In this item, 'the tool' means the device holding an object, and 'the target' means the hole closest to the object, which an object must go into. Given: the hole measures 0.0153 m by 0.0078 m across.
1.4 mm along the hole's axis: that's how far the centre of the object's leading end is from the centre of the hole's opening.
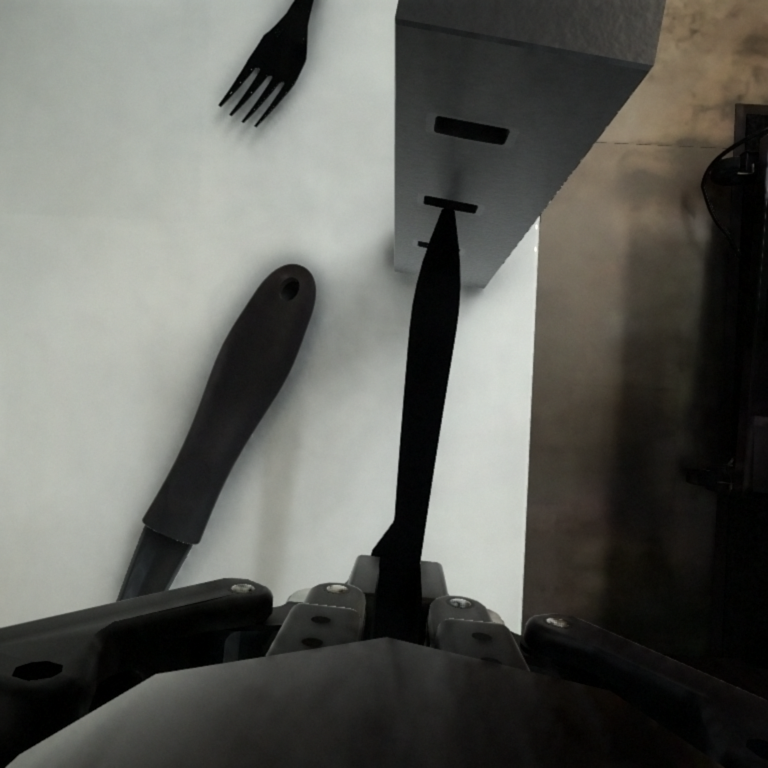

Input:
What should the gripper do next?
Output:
Tilt the object's back end 4° to the left, pivoting on its leading end. Then push it straight in.
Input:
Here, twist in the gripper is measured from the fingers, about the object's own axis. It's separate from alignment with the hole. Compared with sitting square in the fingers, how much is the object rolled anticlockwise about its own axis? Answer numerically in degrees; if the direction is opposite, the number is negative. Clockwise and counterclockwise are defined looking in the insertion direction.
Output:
-1
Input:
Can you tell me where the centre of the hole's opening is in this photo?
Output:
(450, 204)
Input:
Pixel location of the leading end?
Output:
(448, 210)
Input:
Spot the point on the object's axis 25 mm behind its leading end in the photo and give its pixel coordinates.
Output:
(438, 296)
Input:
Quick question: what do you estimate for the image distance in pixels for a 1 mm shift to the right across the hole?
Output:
3.5
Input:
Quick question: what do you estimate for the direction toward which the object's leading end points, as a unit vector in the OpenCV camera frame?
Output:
[0.12, -0.99, 0.05]
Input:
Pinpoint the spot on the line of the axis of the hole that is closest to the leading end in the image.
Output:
(449, 209)
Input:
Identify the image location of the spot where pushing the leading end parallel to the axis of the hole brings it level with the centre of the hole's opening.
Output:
(449, 205)
